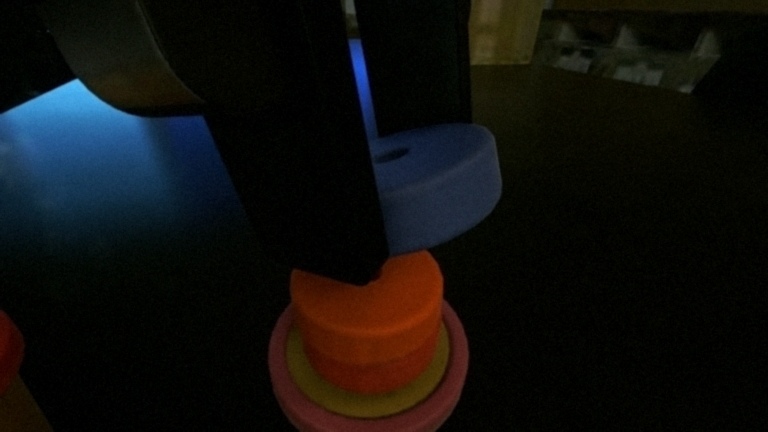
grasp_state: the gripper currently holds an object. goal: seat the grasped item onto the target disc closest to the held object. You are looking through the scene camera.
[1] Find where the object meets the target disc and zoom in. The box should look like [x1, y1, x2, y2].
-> [240, 22, 650, 432]
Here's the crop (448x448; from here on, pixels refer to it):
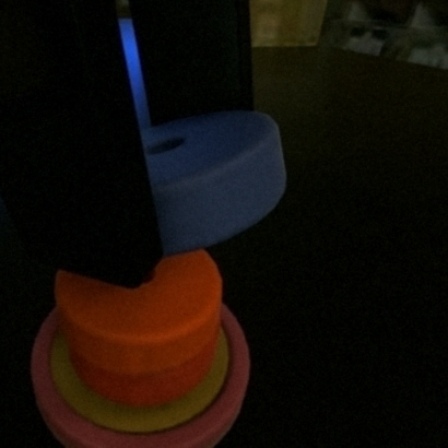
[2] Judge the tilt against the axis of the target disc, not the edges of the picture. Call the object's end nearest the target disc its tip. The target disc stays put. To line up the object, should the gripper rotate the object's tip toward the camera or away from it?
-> Rotate the tip 5° away from the camera.
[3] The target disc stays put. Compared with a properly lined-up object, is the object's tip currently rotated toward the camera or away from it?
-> The tip is rotated 5° toward the camera.
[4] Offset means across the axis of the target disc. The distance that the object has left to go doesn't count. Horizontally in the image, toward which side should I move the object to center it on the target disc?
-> The left.
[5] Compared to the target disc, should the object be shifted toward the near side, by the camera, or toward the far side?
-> Toward the far side, 4.5 mm.
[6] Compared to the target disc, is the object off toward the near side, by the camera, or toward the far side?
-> Toward the near side, 4.5 mm.
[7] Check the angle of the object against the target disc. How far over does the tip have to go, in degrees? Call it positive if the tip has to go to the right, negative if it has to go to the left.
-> -19°
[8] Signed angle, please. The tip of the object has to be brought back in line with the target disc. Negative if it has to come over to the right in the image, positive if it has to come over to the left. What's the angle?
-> 19°
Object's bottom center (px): (181, 202)
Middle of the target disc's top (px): (139, 272)
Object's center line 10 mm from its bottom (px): (165, 151)
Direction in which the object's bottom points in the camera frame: [0.29, 0.86, 0.41]
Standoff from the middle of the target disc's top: 21.0 mm
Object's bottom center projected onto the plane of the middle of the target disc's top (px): (174, 287)
